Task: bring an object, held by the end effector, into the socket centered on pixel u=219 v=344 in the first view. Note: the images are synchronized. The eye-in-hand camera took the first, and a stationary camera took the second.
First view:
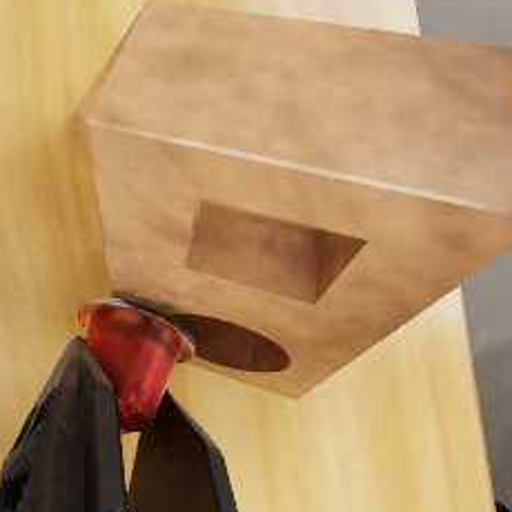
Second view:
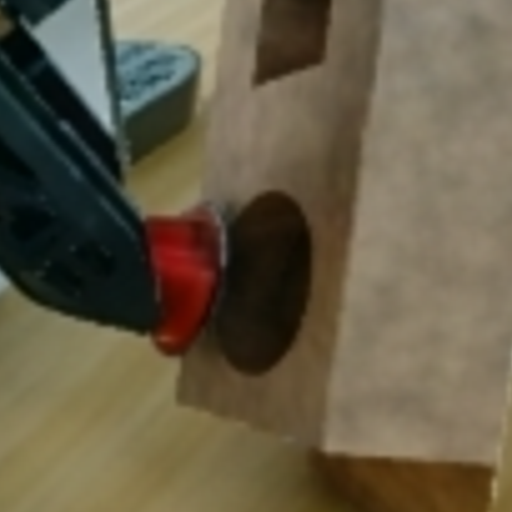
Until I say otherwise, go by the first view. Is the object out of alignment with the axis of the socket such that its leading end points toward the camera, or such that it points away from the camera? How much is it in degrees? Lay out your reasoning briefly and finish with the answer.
If it were straight, the object would be seen about 73° from end-on
It's seen about 67° from end-on
Its rear end leans 73 - 67 = 6° toward the camera, so its leading end points away from the camera
=> away, 6°

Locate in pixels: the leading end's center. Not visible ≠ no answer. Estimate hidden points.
(135, 330)

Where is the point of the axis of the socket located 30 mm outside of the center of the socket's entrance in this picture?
(195, 457)

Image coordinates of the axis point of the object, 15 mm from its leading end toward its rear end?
(119, 378)

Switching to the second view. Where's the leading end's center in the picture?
(189, 281)

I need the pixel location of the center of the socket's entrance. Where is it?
(258, 283)

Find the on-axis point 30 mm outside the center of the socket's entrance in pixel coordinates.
(122, 270)

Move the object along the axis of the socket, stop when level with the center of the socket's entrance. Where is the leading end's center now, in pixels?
(204, 282)

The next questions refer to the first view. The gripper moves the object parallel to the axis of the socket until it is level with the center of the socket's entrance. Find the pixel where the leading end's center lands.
(138, 318)
